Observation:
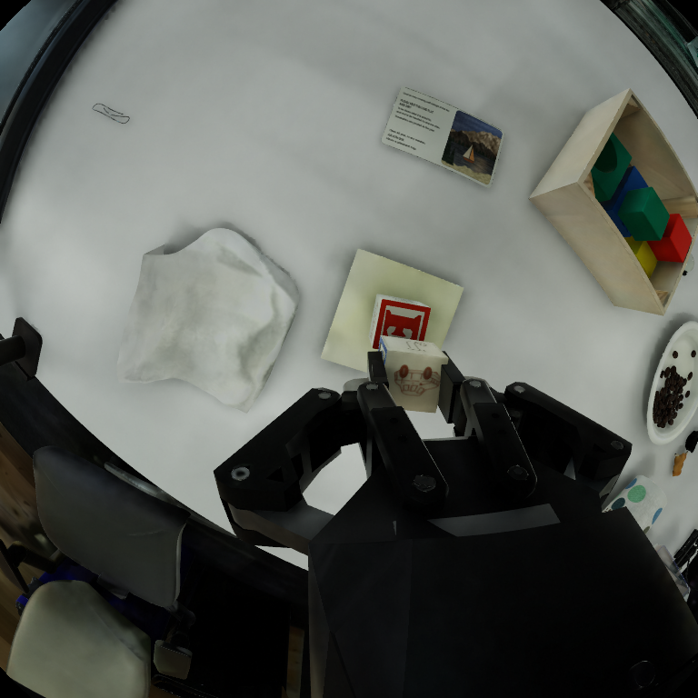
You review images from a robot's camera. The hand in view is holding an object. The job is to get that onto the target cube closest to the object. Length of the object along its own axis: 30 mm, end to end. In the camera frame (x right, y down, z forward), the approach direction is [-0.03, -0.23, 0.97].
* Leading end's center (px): (402, 363)
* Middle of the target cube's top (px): (401, 328)
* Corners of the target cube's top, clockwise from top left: (381, 297), (431, 307), (420, 357), (371, 348)
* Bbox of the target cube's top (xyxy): [371, 297, 431, 357]
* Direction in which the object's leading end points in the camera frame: [-0.01, -0.25, 0.97]
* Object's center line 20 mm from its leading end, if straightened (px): (409, 374)
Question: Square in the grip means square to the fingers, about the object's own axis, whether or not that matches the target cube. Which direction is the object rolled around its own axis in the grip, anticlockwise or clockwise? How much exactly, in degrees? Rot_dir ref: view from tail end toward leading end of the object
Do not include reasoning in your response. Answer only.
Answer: 8° clockwise
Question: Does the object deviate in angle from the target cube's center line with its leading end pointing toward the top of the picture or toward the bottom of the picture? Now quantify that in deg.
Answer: 1° up
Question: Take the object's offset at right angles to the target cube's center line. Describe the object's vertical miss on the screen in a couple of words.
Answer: Too far down
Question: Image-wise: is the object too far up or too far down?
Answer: Too far down
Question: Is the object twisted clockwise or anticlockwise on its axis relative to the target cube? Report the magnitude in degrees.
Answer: 2° anticlockwise
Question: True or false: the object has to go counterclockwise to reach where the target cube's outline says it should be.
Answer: False.
